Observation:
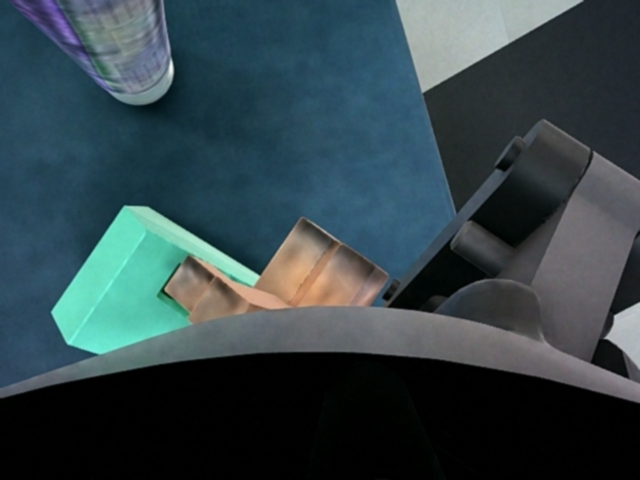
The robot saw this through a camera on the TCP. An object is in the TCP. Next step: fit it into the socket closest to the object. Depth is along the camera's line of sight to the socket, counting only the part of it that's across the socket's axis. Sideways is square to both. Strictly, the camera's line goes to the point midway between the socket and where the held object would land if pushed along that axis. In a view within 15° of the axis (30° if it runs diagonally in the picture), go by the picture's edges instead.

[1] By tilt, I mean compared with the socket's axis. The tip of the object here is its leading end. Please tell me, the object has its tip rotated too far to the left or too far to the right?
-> Too far to the left.
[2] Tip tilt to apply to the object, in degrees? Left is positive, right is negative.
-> -5°
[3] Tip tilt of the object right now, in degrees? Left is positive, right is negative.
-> +5°
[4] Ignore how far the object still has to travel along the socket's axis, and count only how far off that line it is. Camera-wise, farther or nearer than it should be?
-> Nearer
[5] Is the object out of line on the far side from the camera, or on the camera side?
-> On the camera side, 11 mm.
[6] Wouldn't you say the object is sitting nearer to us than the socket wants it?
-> Yes
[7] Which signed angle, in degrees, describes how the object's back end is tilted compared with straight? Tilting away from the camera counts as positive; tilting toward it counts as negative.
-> +16°
